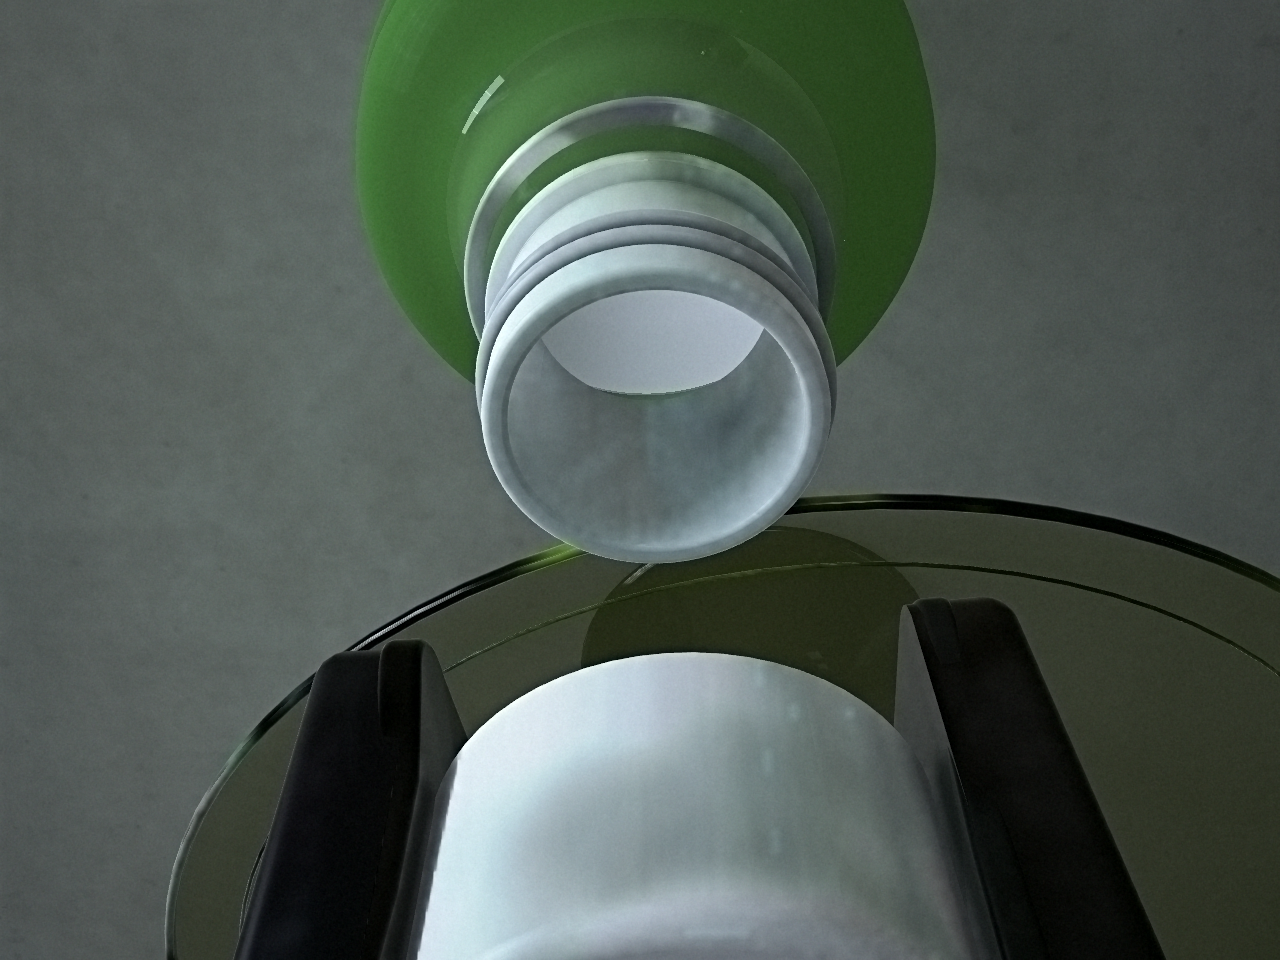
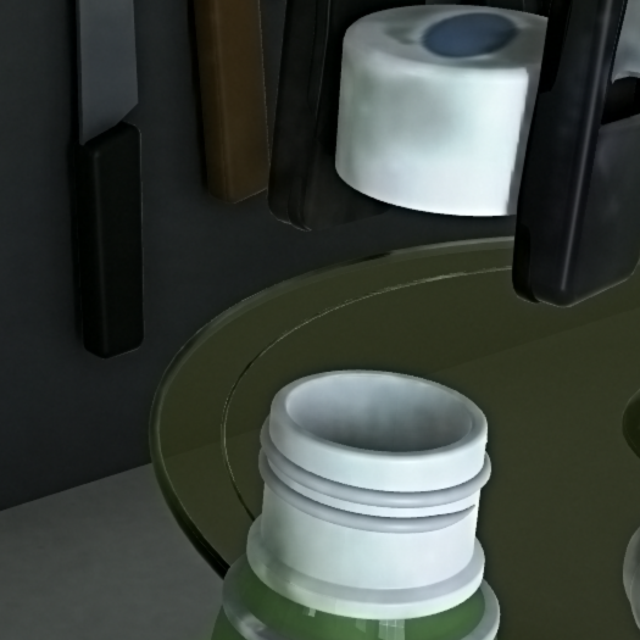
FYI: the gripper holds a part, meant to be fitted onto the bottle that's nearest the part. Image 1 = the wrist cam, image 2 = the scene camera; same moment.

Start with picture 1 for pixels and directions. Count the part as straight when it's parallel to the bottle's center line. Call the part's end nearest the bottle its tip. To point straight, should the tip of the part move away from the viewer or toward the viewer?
toward
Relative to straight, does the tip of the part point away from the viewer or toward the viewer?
away
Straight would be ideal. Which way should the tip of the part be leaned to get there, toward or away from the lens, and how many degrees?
Toward the lens, 4°
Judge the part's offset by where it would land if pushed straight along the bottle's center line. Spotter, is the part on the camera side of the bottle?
No
